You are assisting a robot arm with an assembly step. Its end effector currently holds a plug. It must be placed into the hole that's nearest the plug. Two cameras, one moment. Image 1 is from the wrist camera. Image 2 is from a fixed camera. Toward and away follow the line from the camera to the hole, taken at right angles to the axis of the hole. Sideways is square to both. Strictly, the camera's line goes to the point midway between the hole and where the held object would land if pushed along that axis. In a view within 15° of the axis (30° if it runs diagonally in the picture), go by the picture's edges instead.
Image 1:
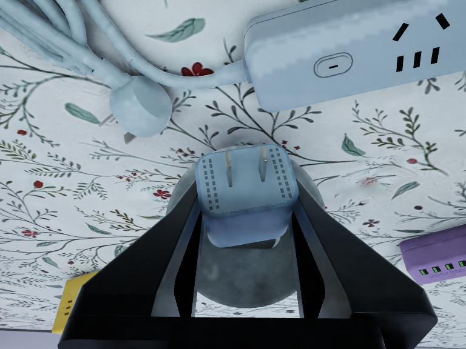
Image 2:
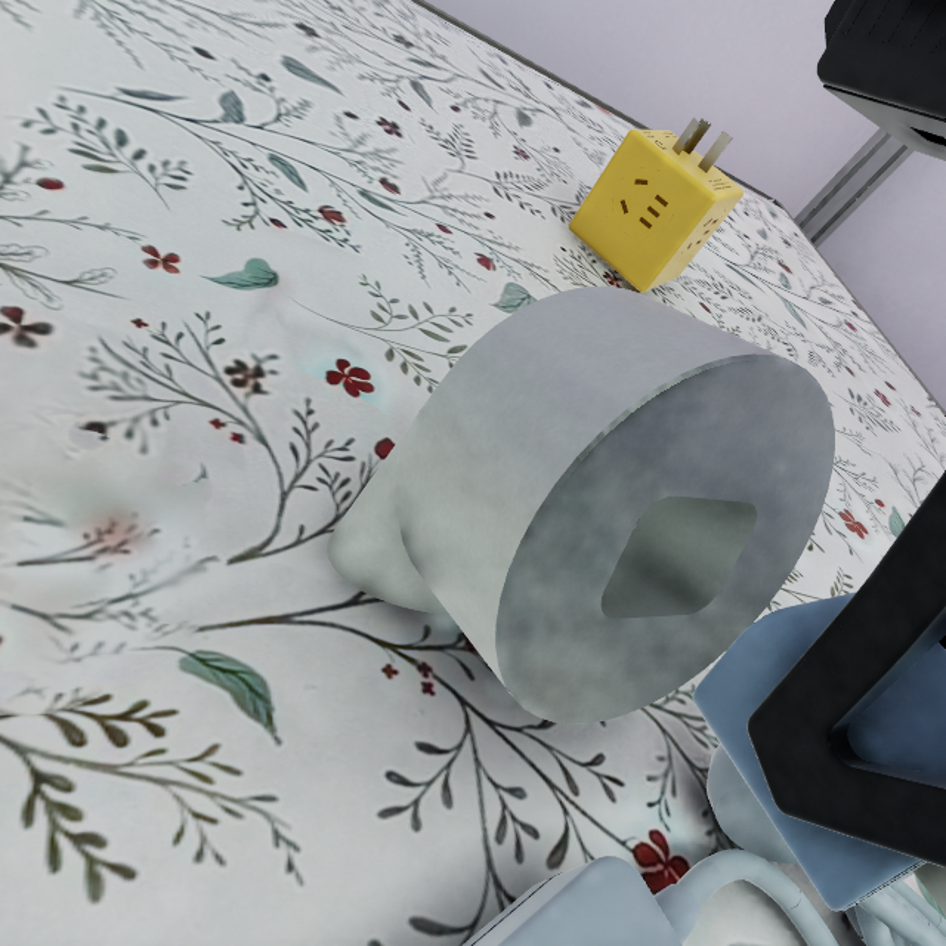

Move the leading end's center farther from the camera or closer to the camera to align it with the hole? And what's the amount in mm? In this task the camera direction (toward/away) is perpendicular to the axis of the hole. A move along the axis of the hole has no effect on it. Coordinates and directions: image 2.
closer, 0.2 mm
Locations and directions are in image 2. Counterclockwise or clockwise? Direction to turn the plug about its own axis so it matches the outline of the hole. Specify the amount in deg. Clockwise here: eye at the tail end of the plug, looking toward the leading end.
clockwise, 11°
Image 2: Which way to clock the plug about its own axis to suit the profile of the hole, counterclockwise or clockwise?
clockwise
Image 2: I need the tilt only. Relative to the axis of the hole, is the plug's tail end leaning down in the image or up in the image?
down
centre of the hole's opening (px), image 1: [245, 221]
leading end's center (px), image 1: [244, 215]
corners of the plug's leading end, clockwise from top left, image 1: [202, 195], [276, 183], [290, 236], [210, 251]
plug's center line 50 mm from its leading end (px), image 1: [245, 162]
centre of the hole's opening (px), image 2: [682, 559]
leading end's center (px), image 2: [786, 641]
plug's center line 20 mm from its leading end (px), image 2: [863, 737]
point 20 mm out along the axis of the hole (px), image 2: [753, 617]
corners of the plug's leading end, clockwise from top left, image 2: [755, 608], [898, 578], [810, 666], [675, 704]
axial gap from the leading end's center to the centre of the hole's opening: 27.7 mm
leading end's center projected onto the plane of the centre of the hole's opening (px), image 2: [683, 559]
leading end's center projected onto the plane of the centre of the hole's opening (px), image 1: [244, 221]
